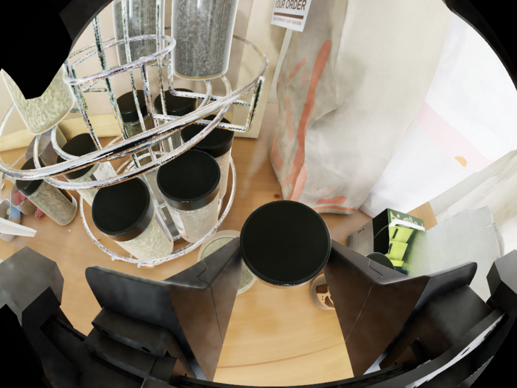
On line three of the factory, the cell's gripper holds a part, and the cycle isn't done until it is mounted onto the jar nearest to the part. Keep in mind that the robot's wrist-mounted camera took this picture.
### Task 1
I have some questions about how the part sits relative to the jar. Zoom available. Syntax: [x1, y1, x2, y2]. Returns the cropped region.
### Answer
[140, 130, 370, 360]
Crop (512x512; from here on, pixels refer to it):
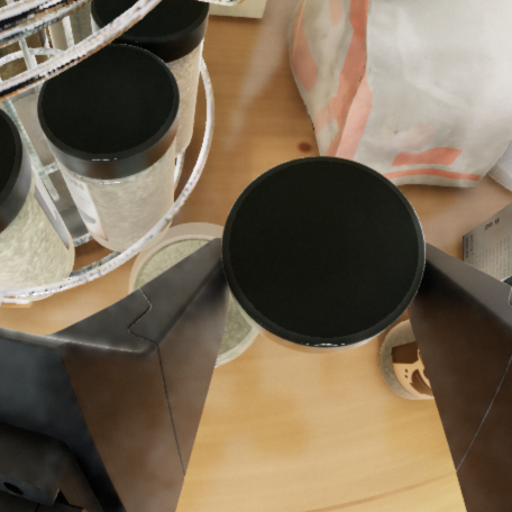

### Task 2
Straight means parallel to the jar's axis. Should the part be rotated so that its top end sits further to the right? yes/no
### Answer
yes

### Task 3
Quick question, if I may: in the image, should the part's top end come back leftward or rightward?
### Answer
It should come back 13° rightward.

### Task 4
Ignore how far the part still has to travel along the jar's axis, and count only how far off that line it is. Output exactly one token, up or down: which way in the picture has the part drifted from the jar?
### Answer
up

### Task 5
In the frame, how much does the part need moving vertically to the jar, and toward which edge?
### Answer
2 mm, toward the bottom edge
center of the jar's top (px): (198, 297)
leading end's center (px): (320, 261)
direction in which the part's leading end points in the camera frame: [0.02, 0.56, 0.83]

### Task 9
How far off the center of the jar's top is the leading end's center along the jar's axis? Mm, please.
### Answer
Unclear from nearly end-on: about 30 to 44 mm. A look from the side would help.
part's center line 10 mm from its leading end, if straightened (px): (335, 248)
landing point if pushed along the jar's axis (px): (282, 294)
